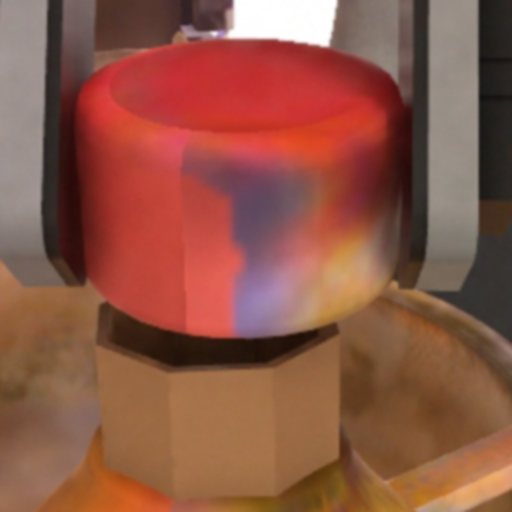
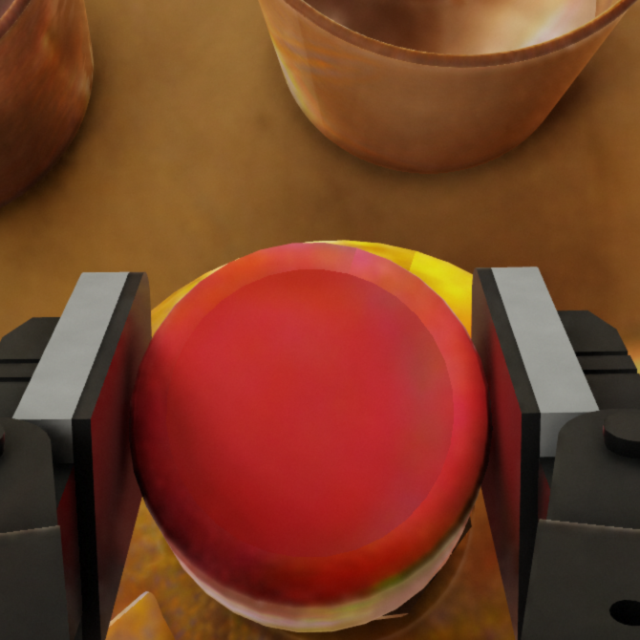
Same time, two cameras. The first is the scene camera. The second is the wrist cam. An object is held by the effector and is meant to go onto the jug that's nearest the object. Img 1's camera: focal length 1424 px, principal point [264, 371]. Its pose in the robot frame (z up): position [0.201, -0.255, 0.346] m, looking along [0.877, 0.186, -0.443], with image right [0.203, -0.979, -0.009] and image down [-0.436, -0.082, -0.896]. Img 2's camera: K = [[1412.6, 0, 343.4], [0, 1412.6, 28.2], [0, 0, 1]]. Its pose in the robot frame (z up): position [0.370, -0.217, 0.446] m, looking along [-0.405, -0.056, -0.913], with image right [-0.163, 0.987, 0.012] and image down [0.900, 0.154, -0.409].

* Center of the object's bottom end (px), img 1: [242, 264]
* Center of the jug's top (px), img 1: [215, 317]
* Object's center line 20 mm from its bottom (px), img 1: [239, 100]
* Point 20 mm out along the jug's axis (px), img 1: [211, 156]
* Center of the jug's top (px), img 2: [343, 487]
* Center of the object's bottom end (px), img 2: [313, 458]
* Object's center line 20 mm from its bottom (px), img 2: [311, 410]
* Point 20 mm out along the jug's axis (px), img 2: [345, 465]
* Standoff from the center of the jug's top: 7.7 mm
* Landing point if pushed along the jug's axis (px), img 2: [313, 467]
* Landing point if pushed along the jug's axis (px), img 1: [243, 325]
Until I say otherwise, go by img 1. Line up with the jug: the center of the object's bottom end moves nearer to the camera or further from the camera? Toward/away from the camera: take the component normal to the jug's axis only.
Further
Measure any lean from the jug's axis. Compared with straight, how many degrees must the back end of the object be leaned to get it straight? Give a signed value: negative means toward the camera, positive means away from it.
+6°
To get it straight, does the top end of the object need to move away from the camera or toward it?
Away
